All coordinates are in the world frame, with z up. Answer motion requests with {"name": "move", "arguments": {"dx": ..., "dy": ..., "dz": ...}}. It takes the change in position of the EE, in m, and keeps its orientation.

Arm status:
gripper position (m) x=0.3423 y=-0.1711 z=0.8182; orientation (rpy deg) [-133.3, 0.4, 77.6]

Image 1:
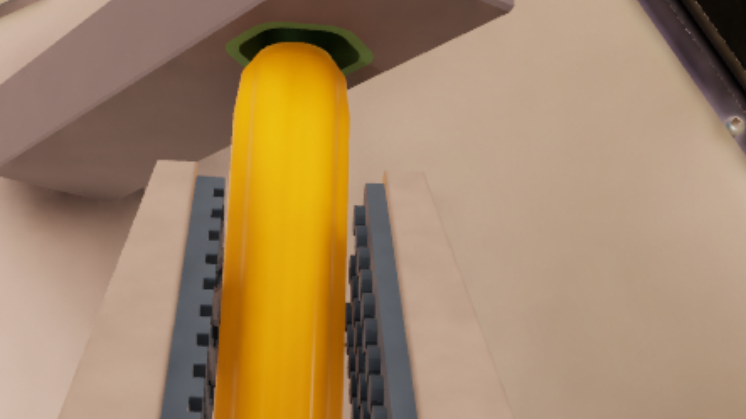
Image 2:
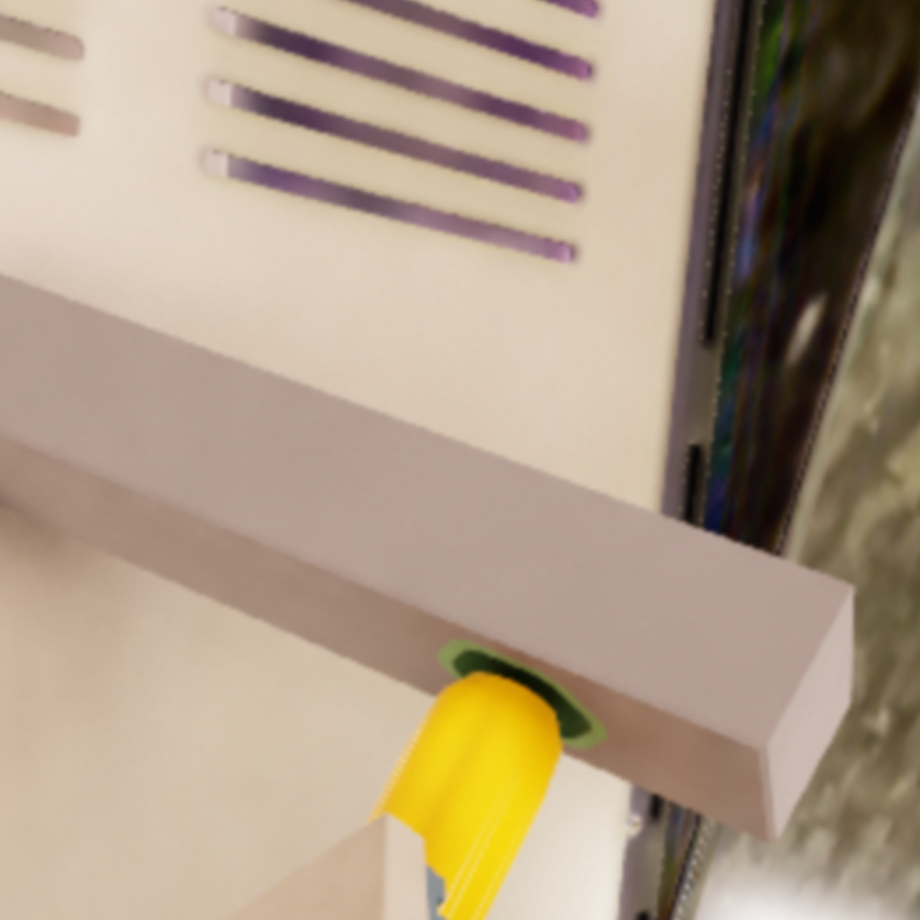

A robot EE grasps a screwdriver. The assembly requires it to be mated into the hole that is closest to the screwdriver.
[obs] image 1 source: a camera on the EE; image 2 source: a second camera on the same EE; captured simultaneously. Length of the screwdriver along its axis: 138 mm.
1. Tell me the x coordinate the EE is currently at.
0.3423 m
